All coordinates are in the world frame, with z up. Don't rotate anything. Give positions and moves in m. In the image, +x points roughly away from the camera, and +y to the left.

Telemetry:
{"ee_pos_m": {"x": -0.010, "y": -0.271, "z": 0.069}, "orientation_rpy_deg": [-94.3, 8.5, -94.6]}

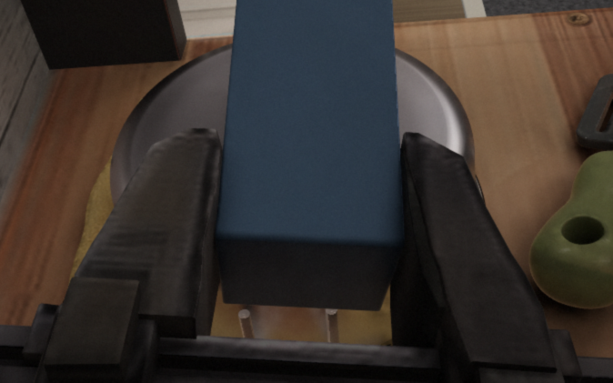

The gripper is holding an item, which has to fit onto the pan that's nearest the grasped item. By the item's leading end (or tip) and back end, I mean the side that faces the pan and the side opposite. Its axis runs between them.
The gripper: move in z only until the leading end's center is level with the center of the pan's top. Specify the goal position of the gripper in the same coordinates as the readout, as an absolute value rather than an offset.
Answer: {"x": -0.010, "y": -0.271, "z": 0.057}
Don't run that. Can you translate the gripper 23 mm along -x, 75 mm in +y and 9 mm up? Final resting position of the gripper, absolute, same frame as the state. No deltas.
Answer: {"x": -0.033, "y": -0.196, "z": 0.078}
